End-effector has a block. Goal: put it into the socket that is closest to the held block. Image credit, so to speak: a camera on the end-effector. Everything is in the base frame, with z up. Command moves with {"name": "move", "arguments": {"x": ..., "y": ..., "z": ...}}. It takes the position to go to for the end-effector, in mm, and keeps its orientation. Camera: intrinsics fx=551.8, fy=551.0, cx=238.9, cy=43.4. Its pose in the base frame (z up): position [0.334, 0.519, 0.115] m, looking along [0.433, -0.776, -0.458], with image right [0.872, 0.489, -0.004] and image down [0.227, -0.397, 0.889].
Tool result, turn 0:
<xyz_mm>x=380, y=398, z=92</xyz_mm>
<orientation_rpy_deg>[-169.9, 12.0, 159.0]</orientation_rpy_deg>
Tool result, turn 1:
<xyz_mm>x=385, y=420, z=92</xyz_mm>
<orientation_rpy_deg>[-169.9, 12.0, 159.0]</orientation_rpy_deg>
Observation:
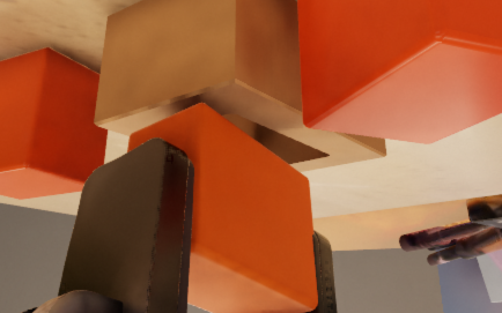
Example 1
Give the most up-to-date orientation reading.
[-169.9, 12.0, 159.0]
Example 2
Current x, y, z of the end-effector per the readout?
x=385, y=420, z=92
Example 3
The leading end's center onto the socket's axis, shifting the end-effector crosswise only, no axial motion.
{"name": "move", "arguments": {"x": 398, "y": 407, "z": 92}}
